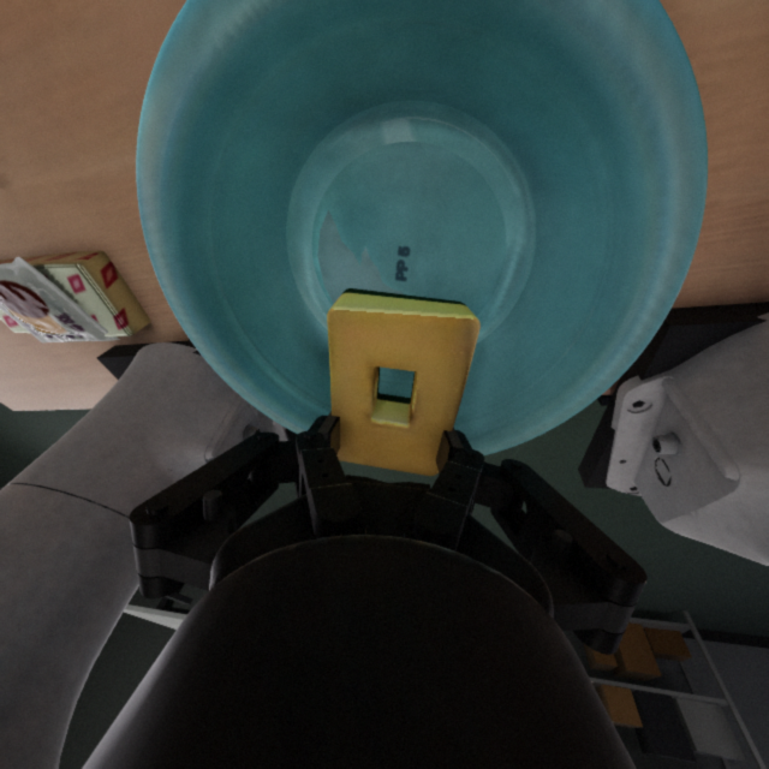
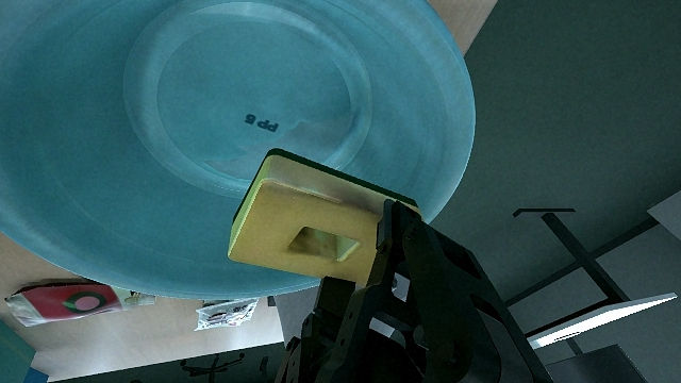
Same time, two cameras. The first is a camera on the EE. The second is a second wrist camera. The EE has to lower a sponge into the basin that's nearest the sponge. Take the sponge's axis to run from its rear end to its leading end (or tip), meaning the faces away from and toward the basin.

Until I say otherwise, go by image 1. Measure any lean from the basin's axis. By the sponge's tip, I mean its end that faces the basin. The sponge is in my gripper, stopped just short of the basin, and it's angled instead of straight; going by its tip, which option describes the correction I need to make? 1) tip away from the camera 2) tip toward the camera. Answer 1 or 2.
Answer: 2
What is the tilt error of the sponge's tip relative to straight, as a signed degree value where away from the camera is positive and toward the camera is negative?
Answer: +8°
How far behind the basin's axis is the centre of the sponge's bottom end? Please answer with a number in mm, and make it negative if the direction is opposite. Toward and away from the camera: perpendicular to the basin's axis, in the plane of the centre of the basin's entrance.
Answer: 33.0
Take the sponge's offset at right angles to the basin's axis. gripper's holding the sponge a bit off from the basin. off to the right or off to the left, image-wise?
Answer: to the right
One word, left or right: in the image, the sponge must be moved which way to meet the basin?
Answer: left
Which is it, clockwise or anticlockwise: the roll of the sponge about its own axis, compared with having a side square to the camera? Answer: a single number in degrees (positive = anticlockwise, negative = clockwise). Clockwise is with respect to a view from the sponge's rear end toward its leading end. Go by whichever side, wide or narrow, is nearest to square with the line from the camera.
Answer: 3
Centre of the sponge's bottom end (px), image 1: (397, 376)
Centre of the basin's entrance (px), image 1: (390, 316)
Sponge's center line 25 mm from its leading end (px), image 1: (392, 401)
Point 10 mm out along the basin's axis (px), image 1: (387, 326)
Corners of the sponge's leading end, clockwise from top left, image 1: (342, 287), (471, 300), (437, 443), (344, 430)
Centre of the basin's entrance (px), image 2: (269, 197)
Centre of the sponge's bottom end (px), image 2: (326, 210)
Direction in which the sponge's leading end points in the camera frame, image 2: [-0.10, -0.69, 0.71]
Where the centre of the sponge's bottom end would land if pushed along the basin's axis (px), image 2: (324, 200)
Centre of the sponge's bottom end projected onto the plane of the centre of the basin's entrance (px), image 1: (398, 367)
